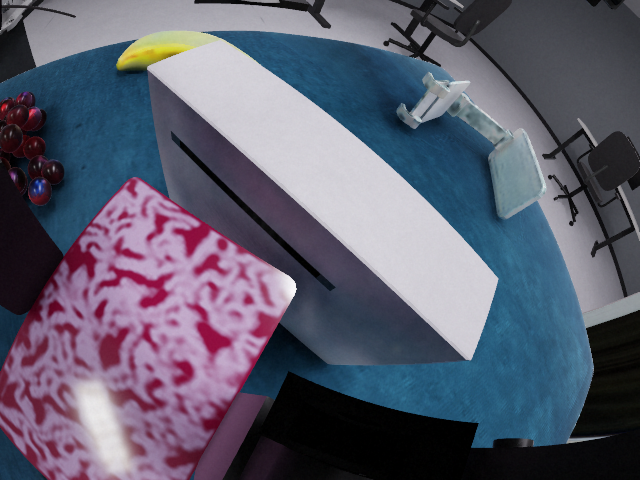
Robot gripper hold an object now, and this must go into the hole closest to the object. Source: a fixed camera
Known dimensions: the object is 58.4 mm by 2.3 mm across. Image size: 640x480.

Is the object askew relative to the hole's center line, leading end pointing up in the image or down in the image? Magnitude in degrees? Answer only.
up, 11°

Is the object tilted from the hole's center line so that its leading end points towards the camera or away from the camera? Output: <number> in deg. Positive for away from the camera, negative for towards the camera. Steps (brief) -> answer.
If it were straight, the object would be seen about 75° from end-on
It's seen about 71° from end-on
Its back end leans 75 - 71 = 4° towards the camera, so its leading end points away from the camera
So: 4

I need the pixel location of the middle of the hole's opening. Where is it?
(240, 203)

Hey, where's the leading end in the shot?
(207, 226)

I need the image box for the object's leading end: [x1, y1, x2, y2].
[135, 174, 298, 284]

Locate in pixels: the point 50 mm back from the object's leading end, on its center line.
(101, 383)

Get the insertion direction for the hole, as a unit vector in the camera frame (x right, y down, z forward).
[0.59, -0.62, 0.51]

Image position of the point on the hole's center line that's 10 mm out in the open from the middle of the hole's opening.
(214, 224)

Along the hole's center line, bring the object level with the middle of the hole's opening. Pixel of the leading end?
(238, 200)

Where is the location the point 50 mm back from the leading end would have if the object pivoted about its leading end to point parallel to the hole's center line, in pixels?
(73, 353)

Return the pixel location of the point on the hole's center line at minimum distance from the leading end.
(209, 228)
